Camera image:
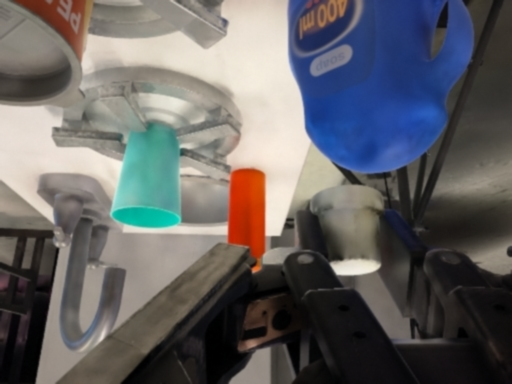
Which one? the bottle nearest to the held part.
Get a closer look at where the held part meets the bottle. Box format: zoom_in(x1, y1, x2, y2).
zoom_in(250, 130, 460, 340)
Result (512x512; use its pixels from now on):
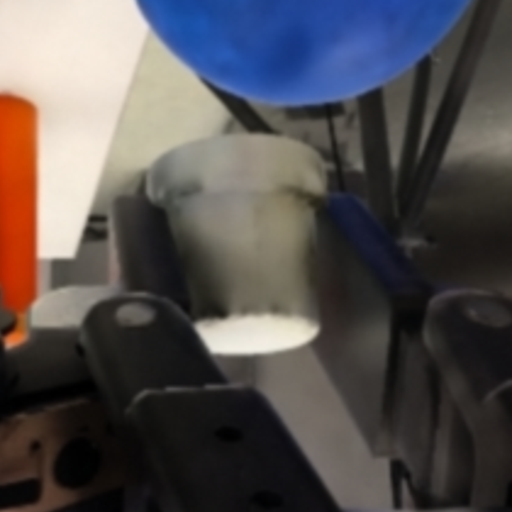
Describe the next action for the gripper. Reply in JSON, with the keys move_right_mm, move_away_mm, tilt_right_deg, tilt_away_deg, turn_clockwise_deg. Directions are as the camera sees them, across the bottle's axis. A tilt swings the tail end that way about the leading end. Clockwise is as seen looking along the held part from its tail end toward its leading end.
{"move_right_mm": 14.2, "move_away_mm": 9.7, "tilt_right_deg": -1, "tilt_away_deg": 4, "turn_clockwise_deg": 0}
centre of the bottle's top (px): x=324, y=90
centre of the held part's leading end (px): x=233, y=170
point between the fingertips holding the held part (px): x=228, y=256
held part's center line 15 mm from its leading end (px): x=241, y=268
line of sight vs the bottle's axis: 66.0 degrees
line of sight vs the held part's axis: 65.7 degrees
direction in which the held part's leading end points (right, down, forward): [0.01, -0.90, 0.43]
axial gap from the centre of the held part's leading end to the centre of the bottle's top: 15.9 mm
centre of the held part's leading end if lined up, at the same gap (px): x=334, y=185
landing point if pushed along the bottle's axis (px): x=227, y=72
